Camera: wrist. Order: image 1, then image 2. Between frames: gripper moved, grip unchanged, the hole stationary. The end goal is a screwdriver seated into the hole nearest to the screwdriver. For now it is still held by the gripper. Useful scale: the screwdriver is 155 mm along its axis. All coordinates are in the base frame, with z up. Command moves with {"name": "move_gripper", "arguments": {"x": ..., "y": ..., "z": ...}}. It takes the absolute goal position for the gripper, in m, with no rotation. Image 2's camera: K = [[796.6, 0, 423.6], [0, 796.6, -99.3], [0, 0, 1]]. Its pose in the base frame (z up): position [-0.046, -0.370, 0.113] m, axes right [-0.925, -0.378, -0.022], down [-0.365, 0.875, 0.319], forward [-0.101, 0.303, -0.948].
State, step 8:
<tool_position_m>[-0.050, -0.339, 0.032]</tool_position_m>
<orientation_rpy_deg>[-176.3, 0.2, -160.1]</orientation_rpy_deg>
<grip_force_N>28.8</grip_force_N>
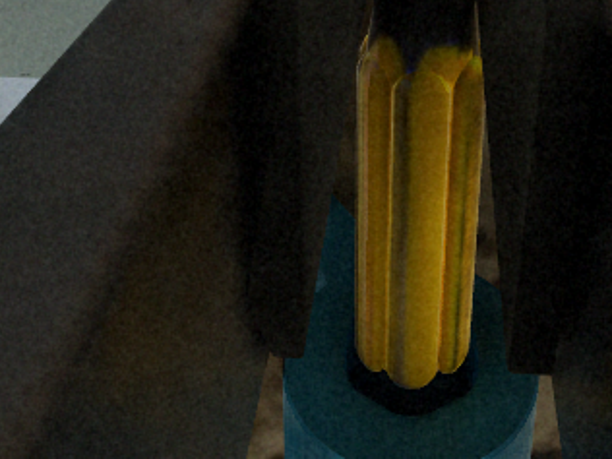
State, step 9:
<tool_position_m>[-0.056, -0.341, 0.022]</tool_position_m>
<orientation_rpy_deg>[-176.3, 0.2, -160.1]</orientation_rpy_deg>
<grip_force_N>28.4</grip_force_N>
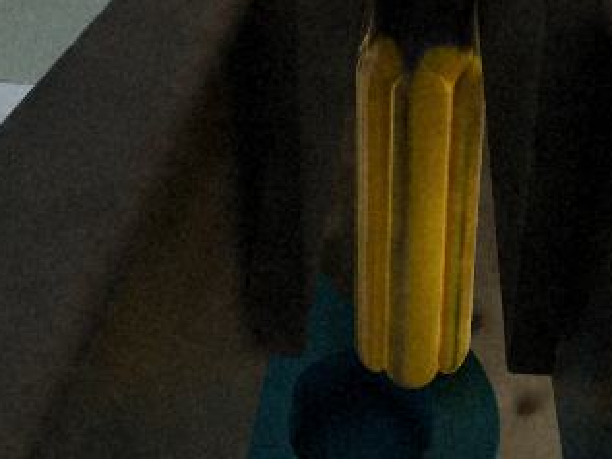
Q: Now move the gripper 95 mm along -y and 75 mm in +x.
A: {"name": "move_gripper", "arguments": {"x": 0.019, "y": -0.436, "z": 0.022}}

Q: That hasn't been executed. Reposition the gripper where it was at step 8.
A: {"name": "move_gripper", "arguments": {"x": -0.050, "y": -0.339, "z": 0.032}}
